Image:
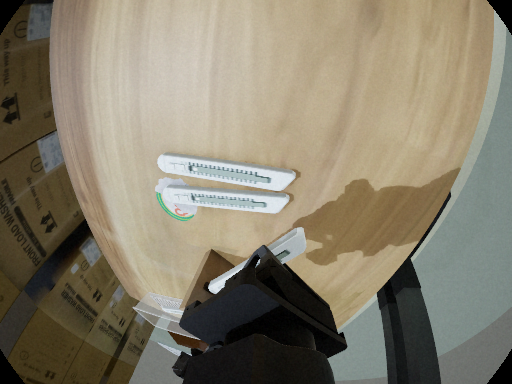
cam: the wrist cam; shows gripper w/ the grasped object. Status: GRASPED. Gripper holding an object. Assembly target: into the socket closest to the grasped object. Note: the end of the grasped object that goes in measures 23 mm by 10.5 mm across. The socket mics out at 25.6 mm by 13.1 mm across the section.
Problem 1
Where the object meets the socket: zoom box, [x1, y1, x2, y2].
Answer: [160, 250, 260, 350]
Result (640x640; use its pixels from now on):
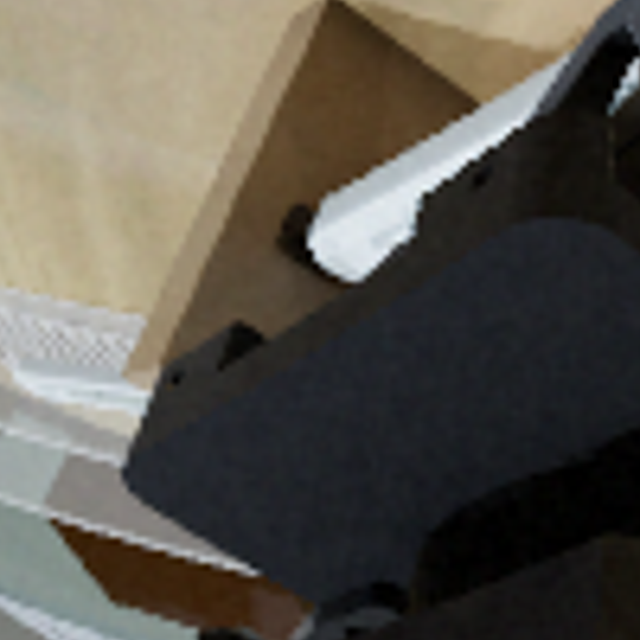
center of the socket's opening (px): (331, 253)
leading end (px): (339, 253)
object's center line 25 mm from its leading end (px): (406, 219)
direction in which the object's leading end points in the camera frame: [-0.66, 0.58, 0.47]
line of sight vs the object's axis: 36°
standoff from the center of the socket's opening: 6.1 mm
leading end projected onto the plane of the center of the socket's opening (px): (323, 259)
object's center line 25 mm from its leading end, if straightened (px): (409, 226)
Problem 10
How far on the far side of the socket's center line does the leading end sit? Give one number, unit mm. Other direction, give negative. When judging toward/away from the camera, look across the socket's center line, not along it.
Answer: -2.4
